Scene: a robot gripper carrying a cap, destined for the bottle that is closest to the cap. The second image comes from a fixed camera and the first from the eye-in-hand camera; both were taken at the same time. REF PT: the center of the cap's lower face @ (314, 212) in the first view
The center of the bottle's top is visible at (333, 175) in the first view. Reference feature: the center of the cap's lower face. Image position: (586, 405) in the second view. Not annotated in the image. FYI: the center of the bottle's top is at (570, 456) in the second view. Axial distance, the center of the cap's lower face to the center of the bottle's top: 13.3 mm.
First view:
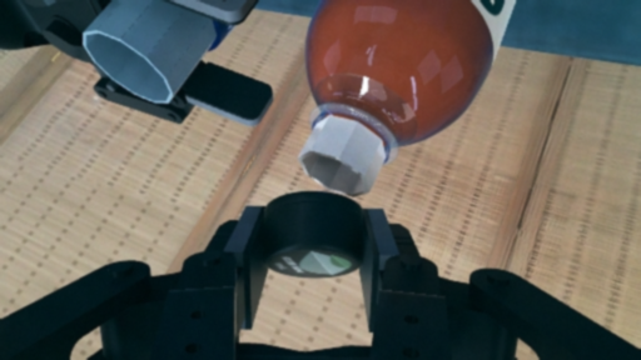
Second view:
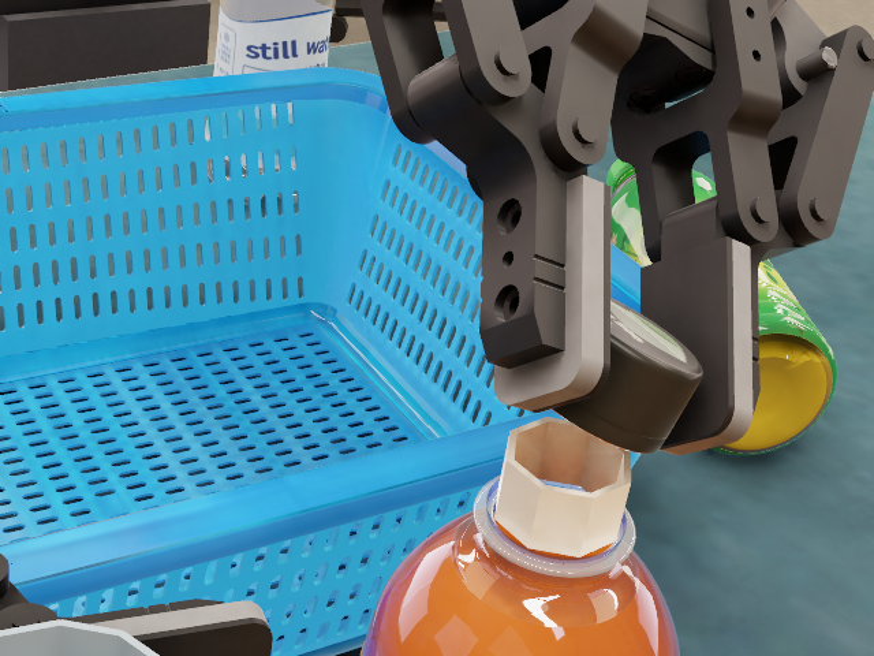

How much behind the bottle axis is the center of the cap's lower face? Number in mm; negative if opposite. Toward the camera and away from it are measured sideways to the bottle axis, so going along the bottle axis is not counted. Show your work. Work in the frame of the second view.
The second view: leading end at (586, 405), bottle at (570, 456)
The first view: leading end at (314, 212), bottle at (333, 175)
Let g be the gap along the axis, d the offset away from the second view's camera, and s the offset to the right in the second view
s ≈ 0.7 mm
In the second view it looks 9.7 mm out along the axis: 0.82 g + 0.57 d = 9.7
In the first view it looks 13.0 mm out along the axis: 0.91 g - 0.38 d + 0.17 s = 13.0
Solving: g = 13.3 mm, d = -2.1 mm
So: -2.1
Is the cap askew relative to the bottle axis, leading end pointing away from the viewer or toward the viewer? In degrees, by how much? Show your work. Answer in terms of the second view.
If it were straight, the cap would be seen about 57° from end-on
It's seen about 74° from end-on
Its rear end leans 74 - 57 = 17° away from the viewer, so its leading end points toward the viewer
So: 17 degrees toward
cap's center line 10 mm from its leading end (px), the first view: (313, 242)
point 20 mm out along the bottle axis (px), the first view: (306, 229)
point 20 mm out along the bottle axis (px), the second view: (590, 368)
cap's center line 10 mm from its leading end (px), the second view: (614, 360)
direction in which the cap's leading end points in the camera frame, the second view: [-0.48, 0.83, 0.28]
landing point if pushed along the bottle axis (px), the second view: (572, 463)
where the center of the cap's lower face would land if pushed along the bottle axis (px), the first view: (331, 177)
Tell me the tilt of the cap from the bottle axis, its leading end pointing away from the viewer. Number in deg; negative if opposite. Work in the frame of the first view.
7
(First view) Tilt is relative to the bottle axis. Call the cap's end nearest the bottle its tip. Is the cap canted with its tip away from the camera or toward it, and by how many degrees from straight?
Tip away from the camera, 7°
